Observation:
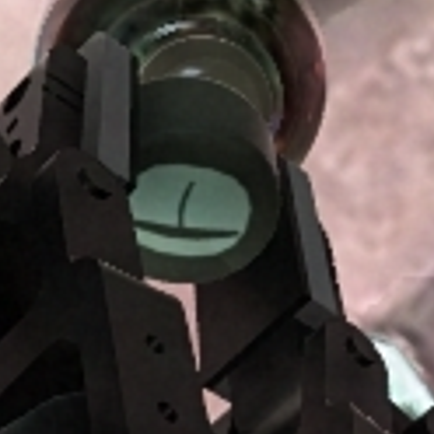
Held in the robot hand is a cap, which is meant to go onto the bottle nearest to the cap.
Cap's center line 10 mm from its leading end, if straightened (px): (187, 160)
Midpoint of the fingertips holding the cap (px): (165, 163)
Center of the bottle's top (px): (206, 112)
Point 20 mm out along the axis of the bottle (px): (219, 125)
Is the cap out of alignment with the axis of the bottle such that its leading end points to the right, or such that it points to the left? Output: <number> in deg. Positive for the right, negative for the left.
3
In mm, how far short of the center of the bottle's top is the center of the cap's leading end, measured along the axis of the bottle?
Can't tell exactly from nearly end-on: roughly 29 to 55 mm. A side view would settle it.
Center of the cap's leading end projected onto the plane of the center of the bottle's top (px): (164, 124)
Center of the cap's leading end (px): (181, 151)
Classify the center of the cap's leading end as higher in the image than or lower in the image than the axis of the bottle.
Lower
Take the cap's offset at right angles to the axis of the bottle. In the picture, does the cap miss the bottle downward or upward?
It misses downward in the picture.
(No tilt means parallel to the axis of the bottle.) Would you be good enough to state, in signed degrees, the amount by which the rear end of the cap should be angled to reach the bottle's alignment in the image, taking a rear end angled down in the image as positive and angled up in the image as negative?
-27°
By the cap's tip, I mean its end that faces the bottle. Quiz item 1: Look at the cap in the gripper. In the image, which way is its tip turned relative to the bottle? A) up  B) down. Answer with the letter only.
A
